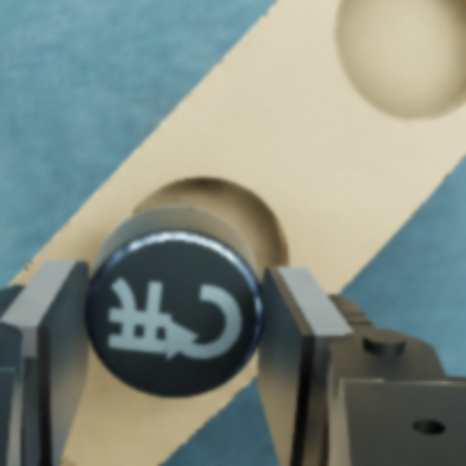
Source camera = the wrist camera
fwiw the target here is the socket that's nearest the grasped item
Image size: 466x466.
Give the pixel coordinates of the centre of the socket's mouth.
(202, 264)
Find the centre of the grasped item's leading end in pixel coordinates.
(175, 285)
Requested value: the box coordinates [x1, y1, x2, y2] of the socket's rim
[114, 176, 289, 347]
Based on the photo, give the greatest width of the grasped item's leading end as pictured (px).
167 px
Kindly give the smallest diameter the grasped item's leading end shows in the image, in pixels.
158 px
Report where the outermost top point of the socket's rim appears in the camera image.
(203, 176)
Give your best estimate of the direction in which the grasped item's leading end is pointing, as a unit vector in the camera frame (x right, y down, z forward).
[0.04, -0.11, 0.99]
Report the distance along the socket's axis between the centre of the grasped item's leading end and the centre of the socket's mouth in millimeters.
Hard to tell from nearly end-on: roughly 14 to 31 mm. A side view would settle it.
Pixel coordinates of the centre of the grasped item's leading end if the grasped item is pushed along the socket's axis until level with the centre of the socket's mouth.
(174, 265)
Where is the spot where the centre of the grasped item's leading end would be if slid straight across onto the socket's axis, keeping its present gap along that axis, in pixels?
(206, 284)
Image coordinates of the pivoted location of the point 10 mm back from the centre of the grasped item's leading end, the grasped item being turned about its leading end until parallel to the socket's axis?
(175, 299)
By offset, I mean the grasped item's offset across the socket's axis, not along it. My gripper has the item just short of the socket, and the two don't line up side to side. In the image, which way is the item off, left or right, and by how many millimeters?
Left, 5.7 mm
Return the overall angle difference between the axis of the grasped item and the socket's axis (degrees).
3 deg
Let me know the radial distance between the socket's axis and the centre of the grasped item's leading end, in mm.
5.7 mm
